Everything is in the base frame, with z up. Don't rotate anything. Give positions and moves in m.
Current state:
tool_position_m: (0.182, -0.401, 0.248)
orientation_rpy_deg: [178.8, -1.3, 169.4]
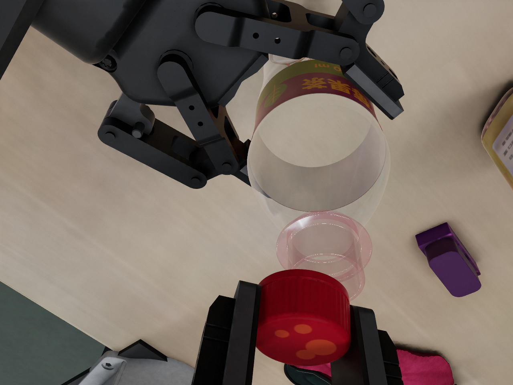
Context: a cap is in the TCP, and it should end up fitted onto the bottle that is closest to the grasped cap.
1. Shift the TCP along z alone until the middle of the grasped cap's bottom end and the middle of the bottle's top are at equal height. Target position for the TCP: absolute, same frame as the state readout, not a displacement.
(0.182, -0.401, 0.243)
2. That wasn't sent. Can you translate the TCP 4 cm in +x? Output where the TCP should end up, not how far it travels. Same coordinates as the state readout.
(0.222, -0.401, 0.248)
